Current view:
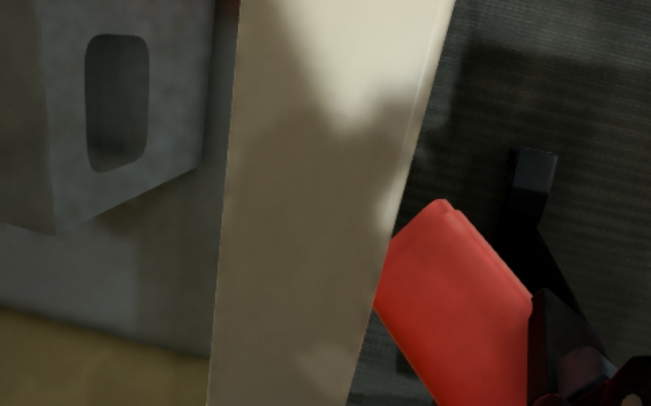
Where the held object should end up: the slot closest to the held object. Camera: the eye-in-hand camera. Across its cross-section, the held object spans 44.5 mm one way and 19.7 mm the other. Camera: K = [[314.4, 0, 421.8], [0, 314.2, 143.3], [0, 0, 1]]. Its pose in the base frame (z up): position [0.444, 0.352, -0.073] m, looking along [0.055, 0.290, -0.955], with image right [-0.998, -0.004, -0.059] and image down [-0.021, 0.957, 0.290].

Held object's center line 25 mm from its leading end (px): (445, 295)
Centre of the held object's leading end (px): (402, 236)
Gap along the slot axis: 102 mm

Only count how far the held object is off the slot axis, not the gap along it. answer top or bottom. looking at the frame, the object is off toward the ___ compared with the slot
bottom

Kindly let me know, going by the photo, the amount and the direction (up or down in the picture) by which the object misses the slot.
Down, 16 mm
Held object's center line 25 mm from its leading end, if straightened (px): (466, 255)
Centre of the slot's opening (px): (120, 105)

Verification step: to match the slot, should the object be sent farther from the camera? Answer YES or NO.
NO

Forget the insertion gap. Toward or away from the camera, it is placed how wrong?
Too far away from the camera

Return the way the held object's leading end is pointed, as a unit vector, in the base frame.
[0.65, -0.55, -0.52]

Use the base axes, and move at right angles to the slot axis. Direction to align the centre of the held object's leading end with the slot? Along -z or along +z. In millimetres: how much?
4 mm +z
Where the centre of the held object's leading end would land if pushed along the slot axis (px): (130, 157)

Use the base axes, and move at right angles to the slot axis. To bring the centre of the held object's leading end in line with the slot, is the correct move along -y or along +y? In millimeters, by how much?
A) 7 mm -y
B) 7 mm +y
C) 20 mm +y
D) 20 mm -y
D
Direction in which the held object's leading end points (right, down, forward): [-0.62, -0.69, 0.37]

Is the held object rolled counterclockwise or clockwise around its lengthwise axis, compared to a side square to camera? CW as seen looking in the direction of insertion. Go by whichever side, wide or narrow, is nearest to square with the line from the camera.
Counterclockwise

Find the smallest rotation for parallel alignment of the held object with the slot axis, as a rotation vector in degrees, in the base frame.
[-9, -31, 21]

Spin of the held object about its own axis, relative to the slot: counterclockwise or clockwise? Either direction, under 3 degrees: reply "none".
Clockwise

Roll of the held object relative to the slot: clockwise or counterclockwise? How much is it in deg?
14 degrees clockwise

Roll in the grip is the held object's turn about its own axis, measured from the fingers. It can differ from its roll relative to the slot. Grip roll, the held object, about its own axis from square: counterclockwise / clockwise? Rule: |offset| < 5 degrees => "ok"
Clockwise

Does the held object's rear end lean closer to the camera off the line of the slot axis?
Yes

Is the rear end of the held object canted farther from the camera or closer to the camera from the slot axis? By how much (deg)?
20 degrees closer
